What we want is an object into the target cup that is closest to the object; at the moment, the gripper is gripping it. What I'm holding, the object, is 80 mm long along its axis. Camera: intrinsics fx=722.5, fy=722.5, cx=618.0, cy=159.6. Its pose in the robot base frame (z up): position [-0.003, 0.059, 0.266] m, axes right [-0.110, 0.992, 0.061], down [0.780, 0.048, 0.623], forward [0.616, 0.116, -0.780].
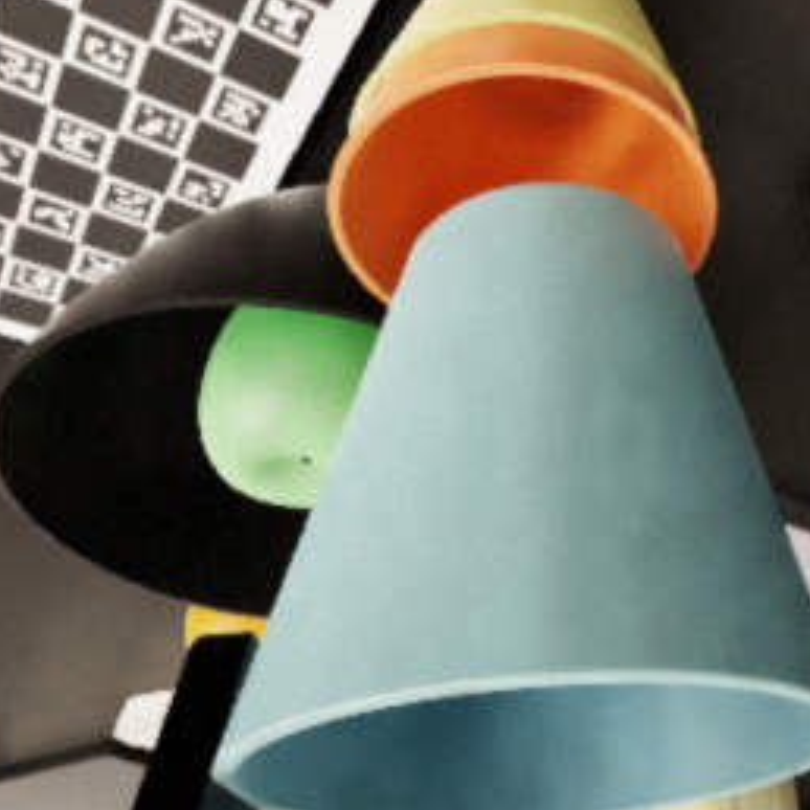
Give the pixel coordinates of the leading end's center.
x=548, y=279
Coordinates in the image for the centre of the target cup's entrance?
x=527, y=228
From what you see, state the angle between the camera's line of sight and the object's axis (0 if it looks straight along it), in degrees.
50
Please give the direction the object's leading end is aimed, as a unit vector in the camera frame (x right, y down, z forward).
[-0.07, -0.65, 0.76]
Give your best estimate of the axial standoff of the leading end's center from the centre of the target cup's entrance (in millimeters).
3.6
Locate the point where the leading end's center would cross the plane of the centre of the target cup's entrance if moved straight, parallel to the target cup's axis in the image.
x=549, y=266
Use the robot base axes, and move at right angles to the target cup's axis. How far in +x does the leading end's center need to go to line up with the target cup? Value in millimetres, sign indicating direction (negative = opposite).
-11.0
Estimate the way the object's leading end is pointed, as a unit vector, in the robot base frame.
[-0.03, -0.01, -1.00]
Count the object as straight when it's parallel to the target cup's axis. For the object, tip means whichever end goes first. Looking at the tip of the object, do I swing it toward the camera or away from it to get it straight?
Away
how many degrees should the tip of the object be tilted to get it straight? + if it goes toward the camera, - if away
-2°
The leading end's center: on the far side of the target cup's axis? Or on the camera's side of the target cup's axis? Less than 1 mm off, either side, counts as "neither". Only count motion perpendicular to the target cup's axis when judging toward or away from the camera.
Far side
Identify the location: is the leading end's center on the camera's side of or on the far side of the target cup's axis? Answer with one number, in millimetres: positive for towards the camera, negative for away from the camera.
-11.1
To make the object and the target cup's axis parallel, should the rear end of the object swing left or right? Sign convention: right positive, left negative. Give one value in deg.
-1
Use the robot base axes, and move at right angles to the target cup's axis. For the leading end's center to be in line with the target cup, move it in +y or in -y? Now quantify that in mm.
5.0 mm -y
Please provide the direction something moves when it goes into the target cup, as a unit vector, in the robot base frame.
[0.00, 0.00, -1.00]
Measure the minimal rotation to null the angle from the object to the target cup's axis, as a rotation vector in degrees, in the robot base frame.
[1, -2, 0]
